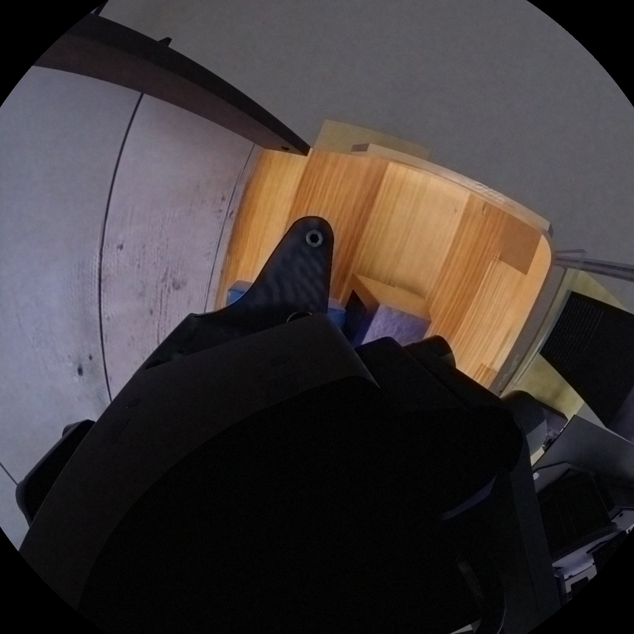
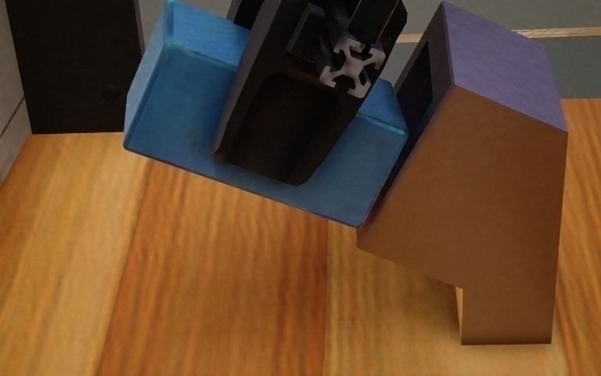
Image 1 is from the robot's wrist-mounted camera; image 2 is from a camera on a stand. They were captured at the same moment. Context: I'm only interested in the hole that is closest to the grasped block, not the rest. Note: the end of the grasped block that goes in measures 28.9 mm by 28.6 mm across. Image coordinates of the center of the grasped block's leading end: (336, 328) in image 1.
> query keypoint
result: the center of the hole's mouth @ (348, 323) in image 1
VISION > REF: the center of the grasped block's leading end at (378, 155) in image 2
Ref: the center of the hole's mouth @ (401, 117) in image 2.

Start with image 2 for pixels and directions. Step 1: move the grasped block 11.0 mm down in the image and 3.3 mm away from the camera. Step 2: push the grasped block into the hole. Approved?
Not yet. That move goes the wrong way. Tilt the grasped block's back end 5° away from the camera, pivoting on its leading end. Twist it 7° clockwise, as seen from its back end. Shift the grasped block 11.0 mm up in the image and 3.3 mm away from the camera. Then guide it straight in.
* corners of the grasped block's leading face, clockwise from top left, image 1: (337, 298), (349, 312), (334, 362), (325, 341)
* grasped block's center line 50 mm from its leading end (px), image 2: (188, 86)
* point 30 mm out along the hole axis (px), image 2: (291, 71)
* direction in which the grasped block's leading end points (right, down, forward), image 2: [0.91, 0.32, 0.27]
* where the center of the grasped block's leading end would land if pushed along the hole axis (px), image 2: (387, 159)
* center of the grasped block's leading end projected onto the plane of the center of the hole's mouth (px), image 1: (340, 329)
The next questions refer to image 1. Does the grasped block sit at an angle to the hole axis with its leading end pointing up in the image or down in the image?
up
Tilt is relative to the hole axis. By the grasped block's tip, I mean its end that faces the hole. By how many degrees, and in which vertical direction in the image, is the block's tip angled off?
5° up
